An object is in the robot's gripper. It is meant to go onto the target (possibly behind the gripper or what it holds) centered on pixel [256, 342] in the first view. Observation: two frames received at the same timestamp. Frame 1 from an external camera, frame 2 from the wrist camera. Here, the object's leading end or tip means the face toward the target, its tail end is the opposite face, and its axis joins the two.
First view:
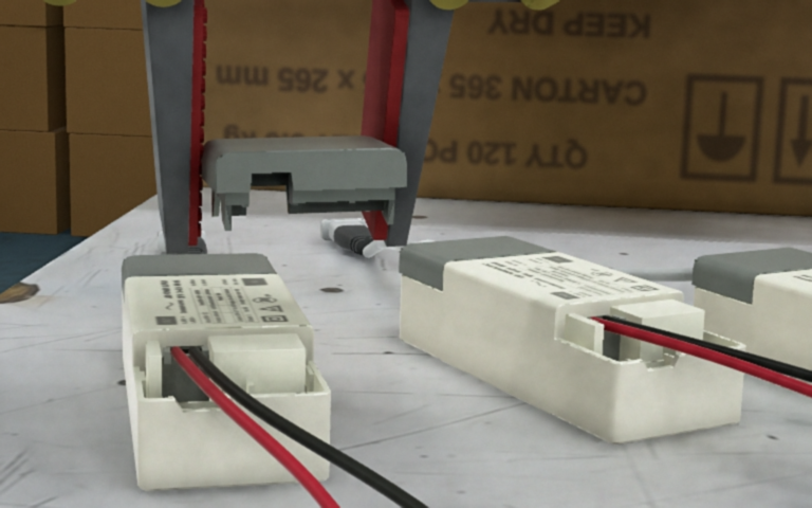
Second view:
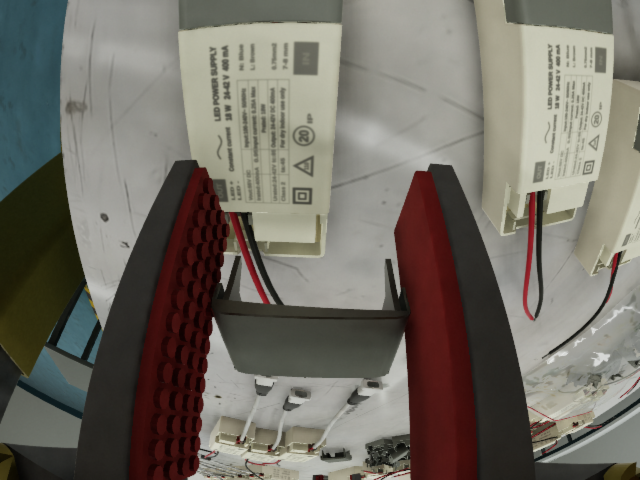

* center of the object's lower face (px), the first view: [301, 222]
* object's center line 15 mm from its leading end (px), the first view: [300, 152]
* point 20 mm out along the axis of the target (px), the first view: [257, 251]
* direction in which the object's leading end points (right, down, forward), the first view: [-0.01, 0.98, 0.19]
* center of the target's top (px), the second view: [284, 226]
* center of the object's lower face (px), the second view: [312, 290]
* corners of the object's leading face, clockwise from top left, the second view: [235, 255], [390, 258], [377, 318], [249, 314]
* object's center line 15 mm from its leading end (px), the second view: [310, 341]
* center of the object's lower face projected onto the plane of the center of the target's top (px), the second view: [314, 227]
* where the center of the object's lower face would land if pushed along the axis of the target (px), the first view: [299, 340]

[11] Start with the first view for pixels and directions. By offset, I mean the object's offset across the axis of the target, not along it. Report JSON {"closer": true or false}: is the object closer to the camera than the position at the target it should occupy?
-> {"closer": false}

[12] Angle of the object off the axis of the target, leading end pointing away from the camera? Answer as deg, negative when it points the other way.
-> -1

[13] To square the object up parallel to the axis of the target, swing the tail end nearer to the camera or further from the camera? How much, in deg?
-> nearer, 1°

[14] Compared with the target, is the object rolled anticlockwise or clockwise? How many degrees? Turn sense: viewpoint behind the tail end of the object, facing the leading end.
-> anticlockwise, 1°

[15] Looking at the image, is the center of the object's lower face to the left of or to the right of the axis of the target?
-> right

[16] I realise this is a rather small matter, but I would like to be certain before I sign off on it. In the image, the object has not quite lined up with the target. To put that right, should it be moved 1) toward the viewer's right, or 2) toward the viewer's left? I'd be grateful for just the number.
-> 2

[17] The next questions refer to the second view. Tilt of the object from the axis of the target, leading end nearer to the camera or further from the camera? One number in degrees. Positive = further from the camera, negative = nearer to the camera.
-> +1
